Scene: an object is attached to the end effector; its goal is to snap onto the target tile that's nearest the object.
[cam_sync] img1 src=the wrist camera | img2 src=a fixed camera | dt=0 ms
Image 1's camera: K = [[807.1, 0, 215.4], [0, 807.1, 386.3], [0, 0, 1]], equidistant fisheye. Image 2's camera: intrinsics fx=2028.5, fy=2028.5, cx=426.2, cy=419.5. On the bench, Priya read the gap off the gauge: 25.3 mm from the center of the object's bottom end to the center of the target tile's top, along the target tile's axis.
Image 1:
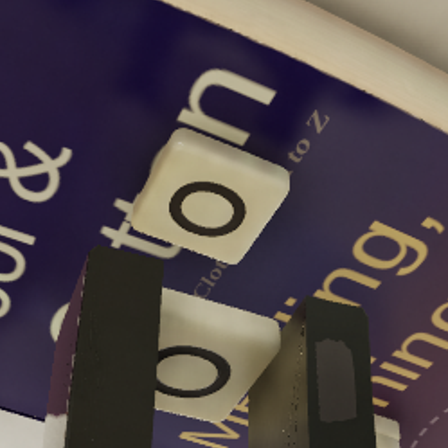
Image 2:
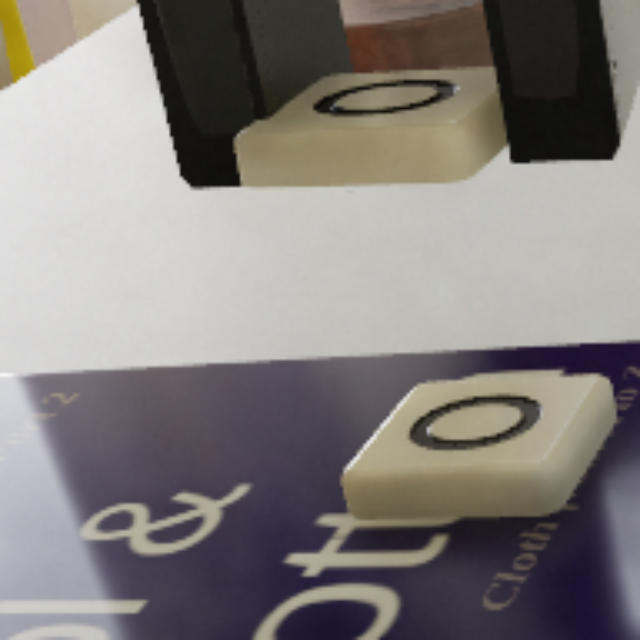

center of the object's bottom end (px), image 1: (186,347)
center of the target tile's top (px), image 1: (208,209)
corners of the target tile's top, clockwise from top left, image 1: (174,140), (294,188), (236,270), (126,230)
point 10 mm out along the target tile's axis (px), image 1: (205,254)
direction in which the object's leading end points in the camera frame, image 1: [-0.04, -0.79, 0.61]
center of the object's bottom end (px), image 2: (394,151)
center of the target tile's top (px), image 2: (476,421)
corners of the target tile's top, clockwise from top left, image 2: (413,379), (615,368), (549,469), (330,476)
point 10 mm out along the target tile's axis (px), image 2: (453,313)
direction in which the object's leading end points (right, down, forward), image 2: [0.13, 0.92, 0.37]
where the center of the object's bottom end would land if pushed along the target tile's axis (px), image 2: (458,437)
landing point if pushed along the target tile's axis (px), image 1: (196,221)

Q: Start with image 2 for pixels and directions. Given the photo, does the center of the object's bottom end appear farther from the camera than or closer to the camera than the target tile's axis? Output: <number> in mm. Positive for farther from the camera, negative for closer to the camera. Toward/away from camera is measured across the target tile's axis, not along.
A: -2.6

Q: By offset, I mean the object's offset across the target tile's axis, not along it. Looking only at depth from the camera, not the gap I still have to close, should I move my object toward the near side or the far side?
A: Toward the far side.

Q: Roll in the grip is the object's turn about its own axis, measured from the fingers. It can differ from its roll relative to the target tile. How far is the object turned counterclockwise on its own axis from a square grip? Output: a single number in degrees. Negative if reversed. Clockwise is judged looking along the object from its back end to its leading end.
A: -5.3

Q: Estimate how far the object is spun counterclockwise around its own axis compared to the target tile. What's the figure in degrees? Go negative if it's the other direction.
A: 0.5
